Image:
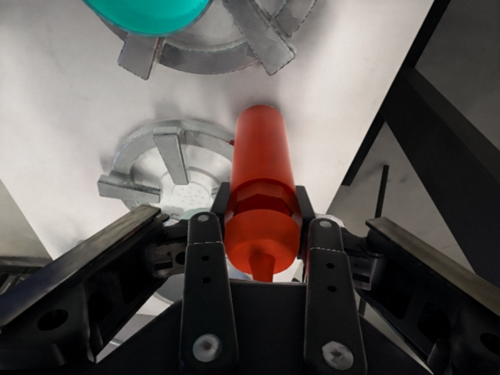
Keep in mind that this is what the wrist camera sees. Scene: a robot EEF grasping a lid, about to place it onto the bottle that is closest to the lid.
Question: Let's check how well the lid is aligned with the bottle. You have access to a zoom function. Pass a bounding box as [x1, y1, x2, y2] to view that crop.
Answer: [200, 180, 360, 340]
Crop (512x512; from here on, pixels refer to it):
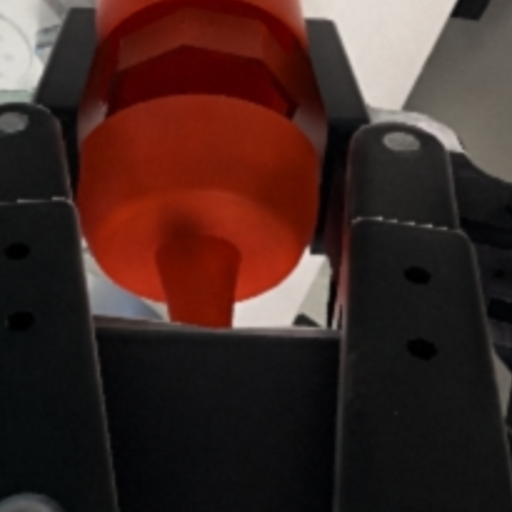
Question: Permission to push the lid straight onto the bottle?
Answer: Yes. It's lined up and straight, so slide it straight on.
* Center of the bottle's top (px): [199, 113]
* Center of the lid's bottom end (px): [196, 177]
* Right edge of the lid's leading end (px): [320, 180]
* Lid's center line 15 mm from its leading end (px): [195, 269]
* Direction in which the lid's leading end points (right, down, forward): [0.04, -0.68, 0.74]
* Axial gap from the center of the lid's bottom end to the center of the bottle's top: 11 mm
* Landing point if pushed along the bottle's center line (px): [198, 120]
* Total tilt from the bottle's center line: 2°
